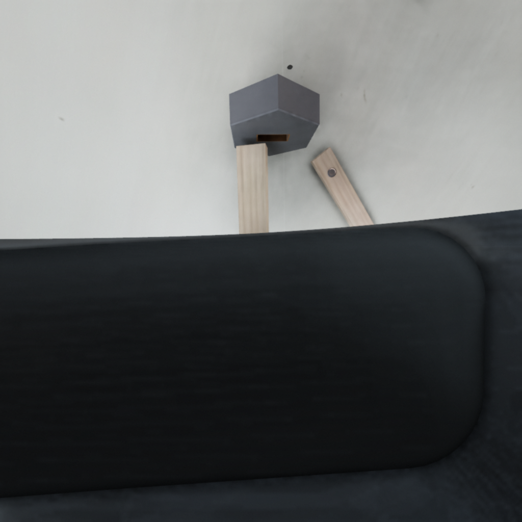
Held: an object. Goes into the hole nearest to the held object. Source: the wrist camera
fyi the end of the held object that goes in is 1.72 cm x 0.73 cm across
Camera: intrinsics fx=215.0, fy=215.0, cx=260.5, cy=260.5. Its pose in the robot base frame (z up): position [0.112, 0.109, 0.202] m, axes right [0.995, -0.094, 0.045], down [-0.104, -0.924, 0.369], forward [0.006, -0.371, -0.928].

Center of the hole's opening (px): (272, 138)
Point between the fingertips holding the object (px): (255, 315)
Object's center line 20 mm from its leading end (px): (253, 182)
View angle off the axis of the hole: 65°
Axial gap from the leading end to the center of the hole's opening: 6 mm
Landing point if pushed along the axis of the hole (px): (251, 135)
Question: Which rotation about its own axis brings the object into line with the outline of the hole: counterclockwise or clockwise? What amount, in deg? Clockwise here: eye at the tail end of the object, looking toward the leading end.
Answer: 14° clockwise
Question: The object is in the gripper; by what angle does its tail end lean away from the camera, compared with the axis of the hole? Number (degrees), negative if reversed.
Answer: 3
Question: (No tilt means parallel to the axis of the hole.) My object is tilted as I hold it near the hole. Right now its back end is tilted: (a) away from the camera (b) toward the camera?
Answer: a
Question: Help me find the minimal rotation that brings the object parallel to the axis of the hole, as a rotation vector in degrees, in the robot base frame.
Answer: [-3, 0, 0]
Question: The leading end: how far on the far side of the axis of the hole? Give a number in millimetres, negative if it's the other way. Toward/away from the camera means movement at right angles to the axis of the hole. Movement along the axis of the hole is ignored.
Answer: -4
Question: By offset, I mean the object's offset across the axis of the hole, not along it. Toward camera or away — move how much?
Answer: 4 mm away from the camera.
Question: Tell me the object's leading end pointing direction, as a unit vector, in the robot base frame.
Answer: [0.08, 0.97, -0.24]
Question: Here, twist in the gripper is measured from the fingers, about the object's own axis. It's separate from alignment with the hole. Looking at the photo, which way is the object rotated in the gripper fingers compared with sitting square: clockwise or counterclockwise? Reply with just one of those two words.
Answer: counterclockwise
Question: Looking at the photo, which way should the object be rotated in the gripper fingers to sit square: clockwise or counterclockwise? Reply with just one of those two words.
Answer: clockwise
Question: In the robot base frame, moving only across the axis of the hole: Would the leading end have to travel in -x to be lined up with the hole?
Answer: No
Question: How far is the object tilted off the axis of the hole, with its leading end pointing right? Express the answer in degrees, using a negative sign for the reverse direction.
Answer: 0
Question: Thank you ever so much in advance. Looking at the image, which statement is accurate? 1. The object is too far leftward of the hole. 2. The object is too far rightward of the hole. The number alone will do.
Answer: 1
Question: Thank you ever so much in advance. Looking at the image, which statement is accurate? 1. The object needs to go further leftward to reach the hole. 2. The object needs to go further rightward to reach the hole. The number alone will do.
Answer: 2
